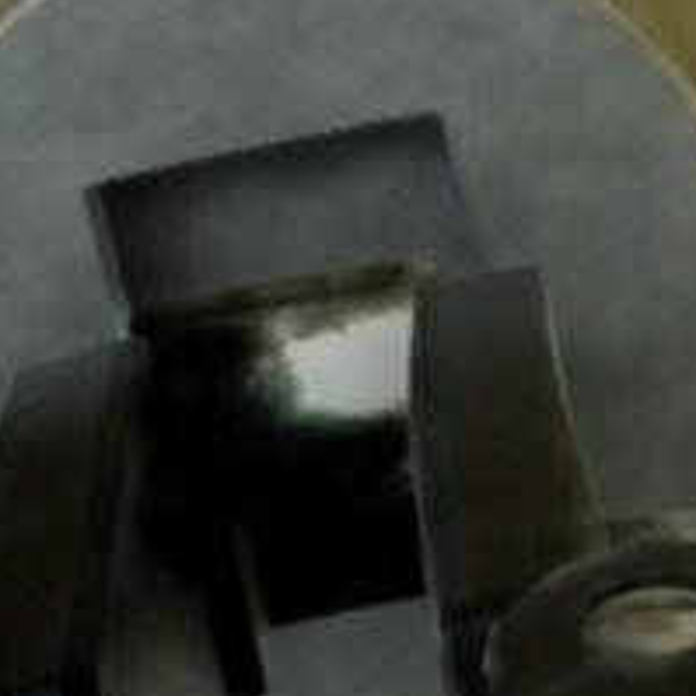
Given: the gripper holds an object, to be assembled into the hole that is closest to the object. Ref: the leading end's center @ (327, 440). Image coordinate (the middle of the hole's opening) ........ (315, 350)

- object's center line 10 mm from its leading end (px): (330, 553)
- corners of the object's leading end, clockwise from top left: (127, 302), (453, 246), (515, 570), (207, 621)
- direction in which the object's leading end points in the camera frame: [-0.02, -0.37, 0.93]
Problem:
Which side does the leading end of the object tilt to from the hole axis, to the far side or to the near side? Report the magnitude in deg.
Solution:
near side, 10.9°
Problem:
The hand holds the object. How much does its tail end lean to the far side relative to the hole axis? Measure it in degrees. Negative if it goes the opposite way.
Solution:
10.9
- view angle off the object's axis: 34.1°
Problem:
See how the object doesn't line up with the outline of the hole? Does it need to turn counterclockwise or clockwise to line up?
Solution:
counterclockwise
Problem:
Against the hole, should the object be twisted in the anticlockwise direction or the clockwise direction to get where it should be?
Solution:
anticlockwise
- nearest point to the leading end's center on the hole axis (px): (315, 445)
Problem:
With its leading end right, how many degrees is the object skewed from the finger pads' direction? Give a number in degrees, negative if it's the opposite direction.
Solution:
1.9
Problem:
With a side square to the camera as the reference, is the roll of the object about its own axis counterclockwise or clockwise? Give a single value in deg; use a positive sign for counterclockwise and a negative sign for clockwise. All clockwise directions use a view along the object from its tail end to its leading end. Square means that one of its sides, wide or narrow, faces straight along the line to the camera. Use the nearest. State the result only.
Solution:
9.0
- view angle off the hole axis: 21.2°
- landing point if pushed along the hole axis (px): (326, 345)
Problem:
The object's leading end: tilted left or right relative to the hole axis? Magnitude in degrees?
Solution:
left, 0.8°
